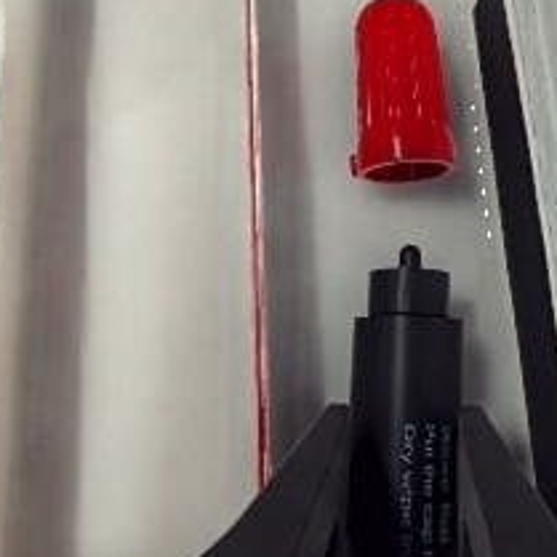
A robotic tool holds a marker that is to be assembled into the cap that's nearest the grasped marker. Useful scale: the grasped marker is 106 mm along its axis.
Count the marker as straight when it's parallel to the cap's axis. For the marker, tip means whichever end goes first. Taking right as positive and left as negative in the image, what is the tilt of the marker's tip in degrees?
6°
